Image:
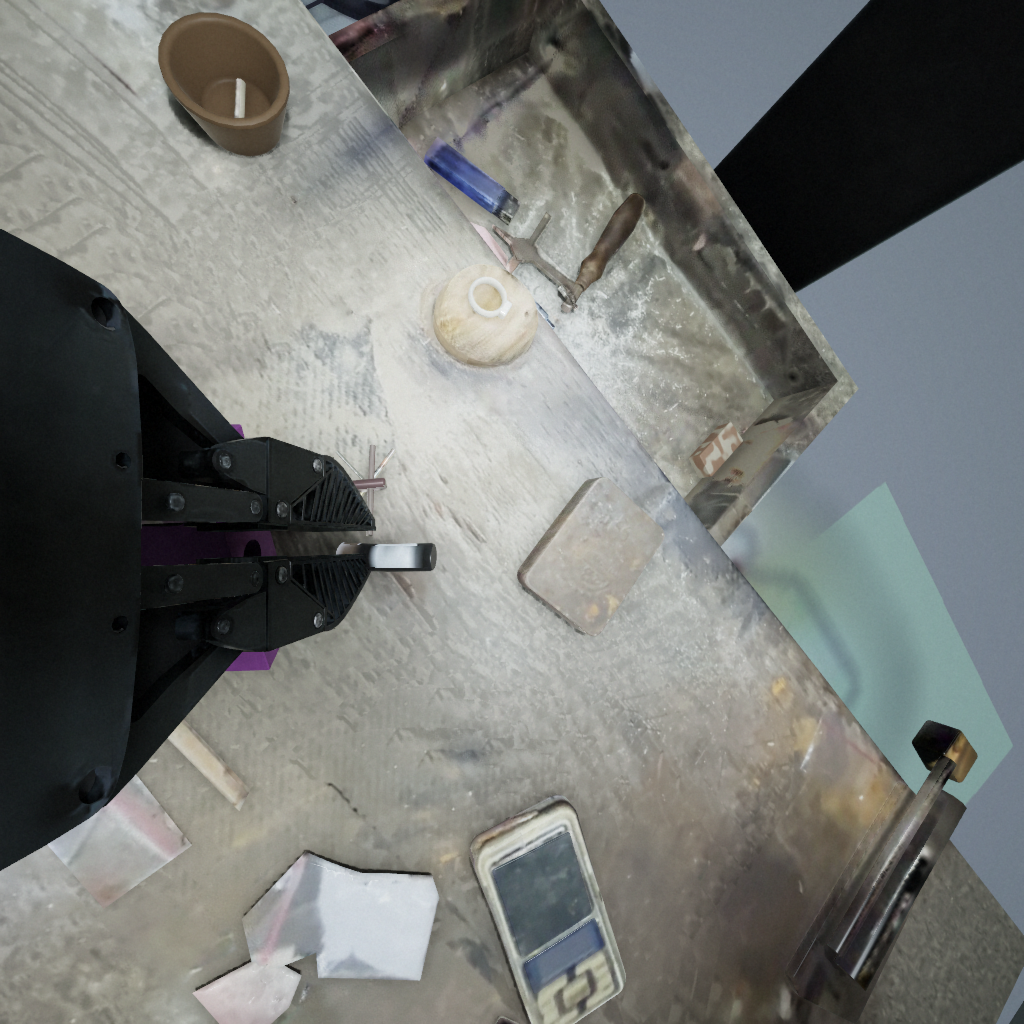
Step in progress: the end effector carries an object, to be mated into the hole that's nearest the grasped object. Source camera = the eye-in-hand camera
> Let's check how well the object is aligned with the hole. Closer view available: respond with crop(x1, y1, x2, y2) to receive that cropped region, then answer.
crop(150, 340, 460, 650)
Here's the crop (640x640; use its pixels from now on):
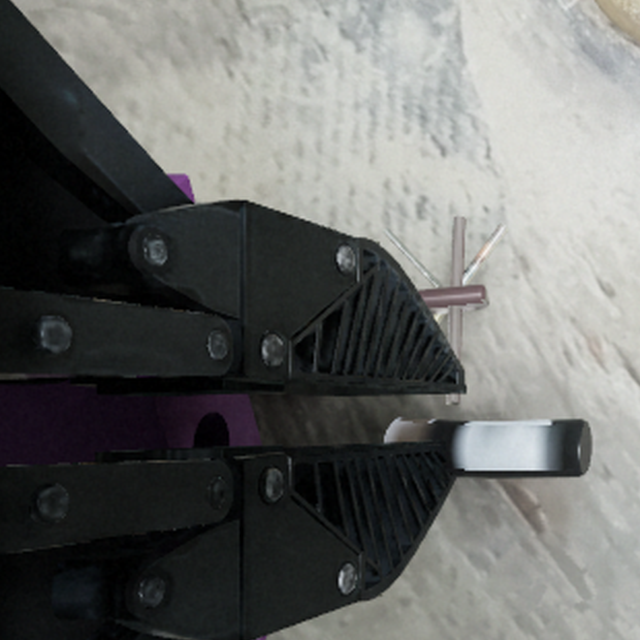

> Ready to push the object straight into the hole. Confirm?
Not yet. Swing the object's back end 15° farther from the camera, pivoting on its leading end. Move the object 6 mm closer to the camera. Then slide it straight in.
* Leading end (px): (395, 445)
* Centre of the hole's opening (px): (212, 446)
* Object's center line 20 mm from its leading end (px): (488, 446)
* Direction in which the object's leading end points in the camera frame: [-0.98, 0.01, 0.17]
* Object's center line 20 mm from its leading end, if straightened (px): (496, 444)
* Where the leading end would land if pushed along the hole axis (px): (226, 447)
